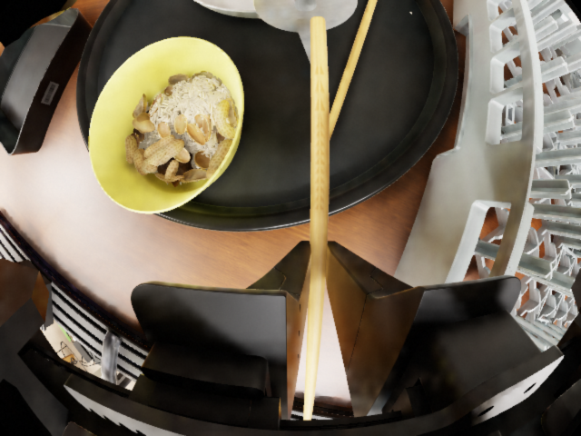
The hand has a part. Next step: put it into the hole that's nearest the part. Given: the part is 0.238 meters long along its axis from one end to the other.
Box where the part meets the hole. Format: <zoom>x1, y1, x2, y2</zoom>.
<zoom>280, 0, 380, 100</zoom>
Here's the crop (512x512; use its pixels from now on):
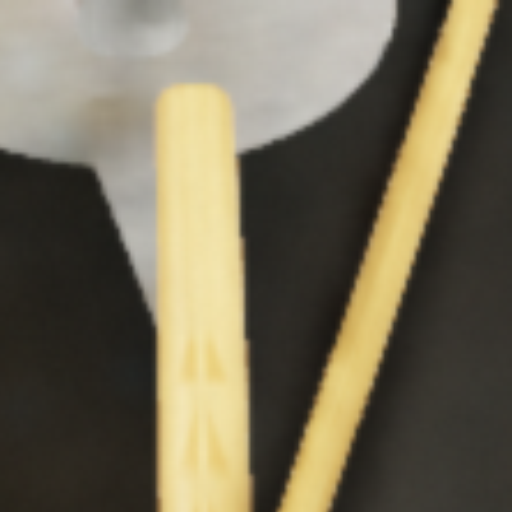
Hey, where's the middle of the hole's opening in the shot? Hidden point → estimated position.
[131, 24]
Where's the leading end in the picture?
[193, 98]
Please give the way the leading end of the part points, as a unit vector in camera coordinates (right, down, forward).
[0.00, -0.98, -0.18]
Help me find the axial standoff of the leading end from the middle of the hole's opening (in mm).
10.4 mm
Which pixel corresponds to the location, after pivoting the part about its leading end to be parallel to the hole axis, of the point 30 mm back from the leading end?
[213, 369]
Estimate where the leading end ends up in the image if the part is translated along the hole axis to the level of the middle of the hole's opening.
[186, 22]
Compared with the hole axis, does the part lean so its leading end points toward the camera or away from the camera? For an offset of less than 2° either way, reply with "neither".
toward
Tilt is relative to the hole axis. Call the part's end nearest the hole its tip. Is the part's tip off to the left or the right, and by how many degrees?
The right, 1.7°
